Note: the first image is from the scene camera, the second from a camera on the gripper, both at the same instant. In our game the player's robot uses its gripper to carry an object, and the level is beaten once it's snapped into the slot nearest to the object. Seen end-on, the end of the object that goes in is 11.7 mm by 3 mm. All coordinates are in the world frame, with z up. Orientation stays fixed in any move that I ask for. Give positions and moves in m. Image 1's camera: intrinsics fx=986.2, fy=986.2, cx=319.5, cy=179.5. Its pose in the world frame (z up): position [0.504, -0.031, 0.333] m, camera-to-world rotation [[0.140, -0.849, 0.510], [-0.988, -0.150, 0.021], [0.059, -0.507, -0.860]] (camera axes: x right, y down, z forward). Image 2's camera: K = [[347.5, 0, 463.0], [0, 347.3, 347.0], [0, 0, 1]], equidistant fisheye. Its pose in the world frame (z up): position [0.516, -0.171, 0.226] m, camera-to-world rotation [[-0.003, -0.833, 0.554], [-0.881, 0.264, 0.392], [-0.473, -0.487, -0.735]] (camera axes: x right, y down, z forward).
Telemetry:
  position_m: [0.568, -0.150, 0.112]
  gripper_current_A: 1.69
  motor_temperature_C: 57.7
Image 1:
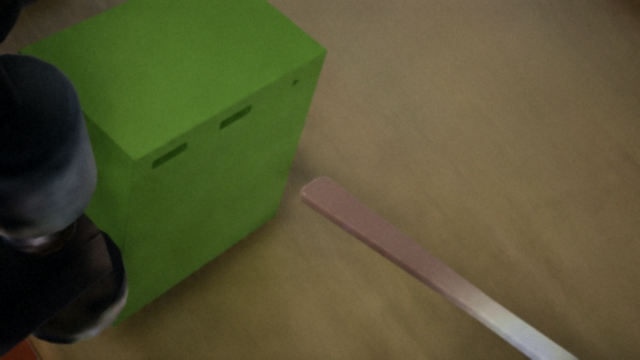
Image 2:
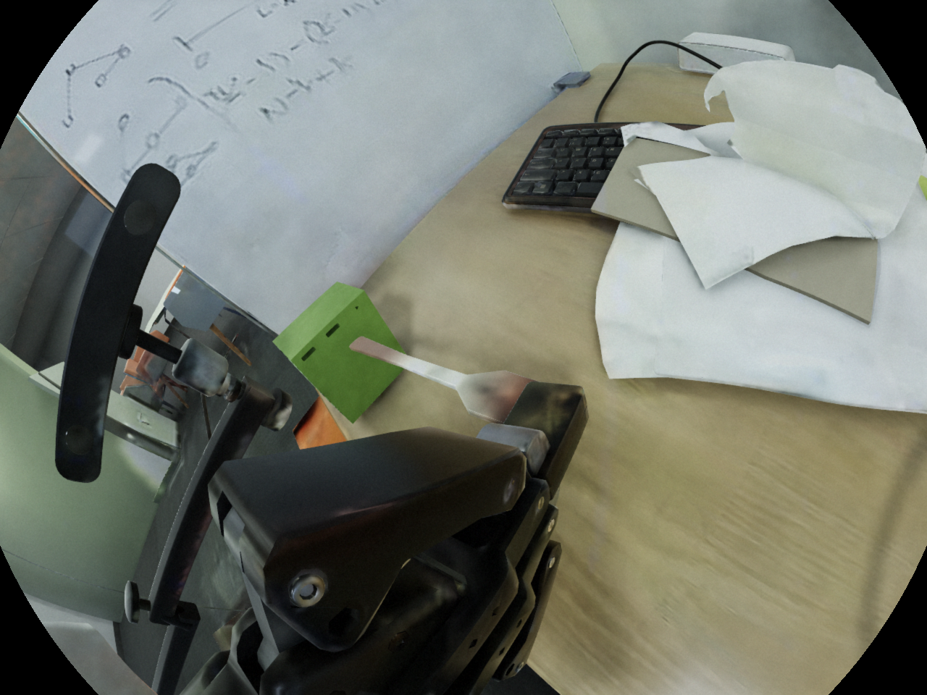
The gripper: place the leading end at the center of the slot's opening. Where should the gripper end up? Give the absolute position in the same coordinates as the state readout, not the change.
[0.584, -0.126, 0.115]
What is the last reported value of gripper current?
1.69 A
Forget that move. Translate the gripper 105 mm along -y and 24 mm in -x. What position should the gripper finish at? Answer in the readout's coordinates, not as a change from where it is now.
[0.544, -0.255, 0.112]
